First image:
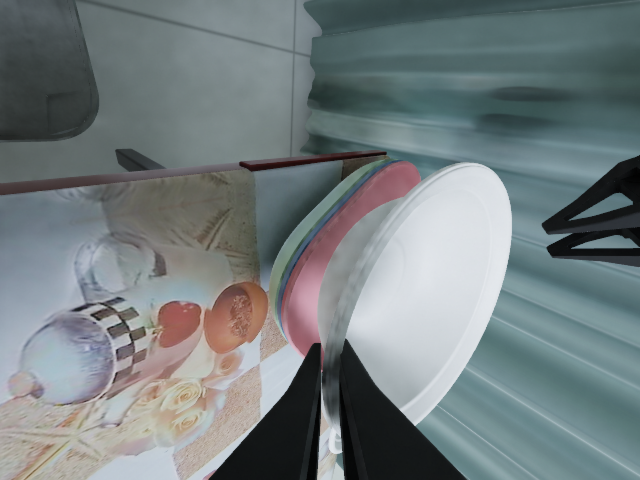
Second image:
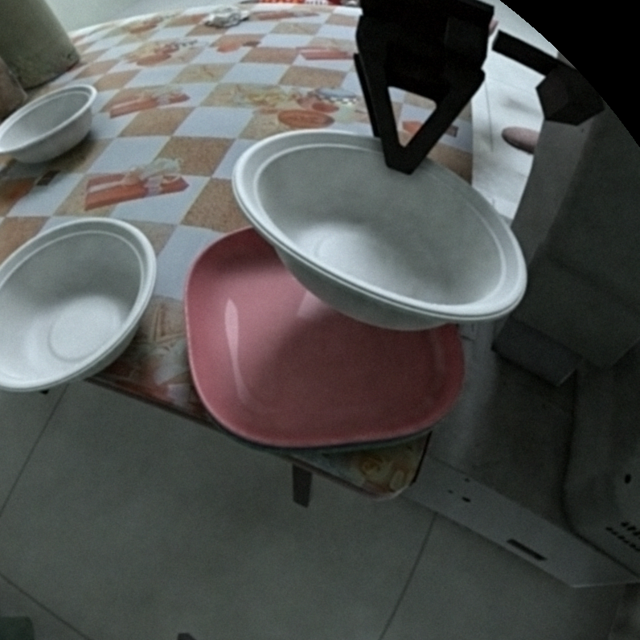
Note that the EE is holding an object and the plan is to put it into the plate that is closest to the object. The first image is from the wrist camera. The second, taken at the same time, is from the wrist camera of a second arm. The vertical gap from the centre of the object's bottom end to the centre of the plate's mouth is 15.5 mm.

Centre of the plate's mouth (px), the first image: (372,276)
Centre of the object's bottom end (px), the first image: (373,278)
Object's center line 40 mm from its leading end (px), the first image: (435,311)
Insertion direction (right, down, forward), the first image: [-0.71, -0.36, 0.60]
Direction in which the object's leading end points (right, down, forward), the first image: [-0.60, -0.28, 0.75]
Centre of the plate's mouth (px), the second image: (320,309)
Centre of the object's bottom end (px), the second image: (368,265)
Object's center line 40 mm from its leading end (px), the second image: (388,203)
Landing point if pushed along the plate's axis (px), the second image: (366,284)
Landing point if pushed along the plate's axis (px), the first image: (352,267)

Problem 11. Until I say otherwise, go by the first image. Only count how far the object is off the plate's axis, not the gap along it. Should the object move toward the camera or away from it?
away

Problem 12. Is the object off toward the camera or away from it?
toward

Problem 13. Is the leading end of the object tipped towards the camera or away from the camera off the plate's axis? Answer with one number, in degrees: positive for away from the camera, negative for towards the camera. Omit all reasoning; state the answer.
12

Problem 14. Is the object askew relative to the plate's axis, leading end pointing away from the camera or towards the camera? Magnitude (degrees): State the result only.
Away, 12 degrees

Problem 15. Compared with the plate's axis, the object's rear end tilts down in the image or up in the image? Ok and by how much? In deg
Up, 1 degree

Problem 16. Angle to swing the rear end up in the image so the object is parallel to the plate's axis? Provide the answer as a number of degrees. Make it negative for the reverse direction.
-1
